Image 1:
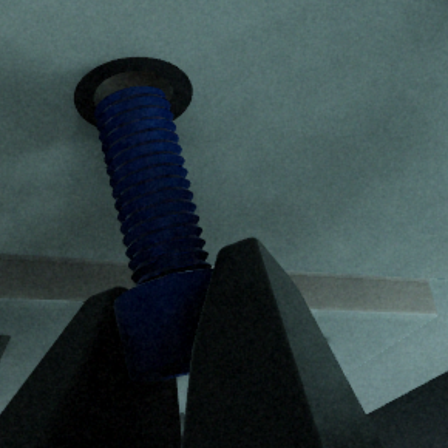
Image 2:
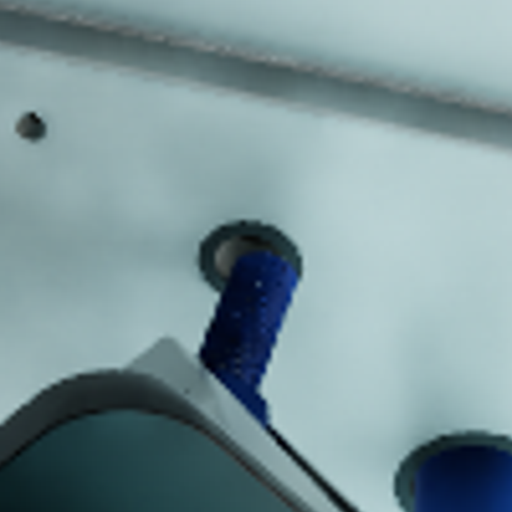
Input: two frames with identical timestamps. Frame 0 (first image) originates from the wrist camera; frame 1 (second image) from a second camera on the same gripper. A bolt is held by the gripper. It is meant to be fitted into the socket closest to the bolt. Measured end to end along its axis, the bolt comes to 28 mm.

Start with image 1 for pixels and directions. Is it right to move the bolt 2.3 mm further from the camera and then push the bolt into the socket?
Not yet. Swing the bolt's rear end 7 deg to the left and 12 deg nearer to the camera, pivoting on its leading end. Then make that move, and push it straight in.

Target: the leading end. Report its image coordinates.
(131, 105)

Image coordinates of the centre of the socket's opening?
(133, 97)

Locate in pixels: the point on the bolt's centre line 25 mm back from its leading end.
(186, 333)

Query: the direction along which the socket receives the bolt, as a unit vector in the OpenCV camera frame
[-0.12, -0.89, 0.44]

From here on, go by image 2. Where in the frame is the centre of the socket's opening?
(250, 263)

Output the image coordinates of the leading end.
(265, 273)

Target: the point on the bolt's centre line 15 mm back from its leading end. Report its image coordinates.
(230, 366)

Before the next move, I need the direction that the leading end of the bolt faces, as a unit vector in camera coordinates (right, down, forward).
[0.26, -0.65, 0.72]

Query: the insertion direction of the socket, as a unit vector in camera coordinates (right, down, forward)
[0.09, -0.54, 0.83]

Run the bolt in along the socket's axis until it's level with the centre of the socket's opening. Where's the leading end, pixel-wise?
(267, 259)

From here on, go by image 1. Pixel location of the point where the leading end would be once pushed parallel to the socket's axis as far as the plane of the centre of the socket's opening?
(128, 84)

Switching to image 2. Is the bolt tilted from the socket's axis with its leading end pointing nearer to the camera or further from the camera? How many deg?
Nearer, 10 deg

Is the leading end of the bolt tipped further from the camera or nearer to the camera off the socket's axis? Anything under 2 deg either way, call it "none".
Nearer
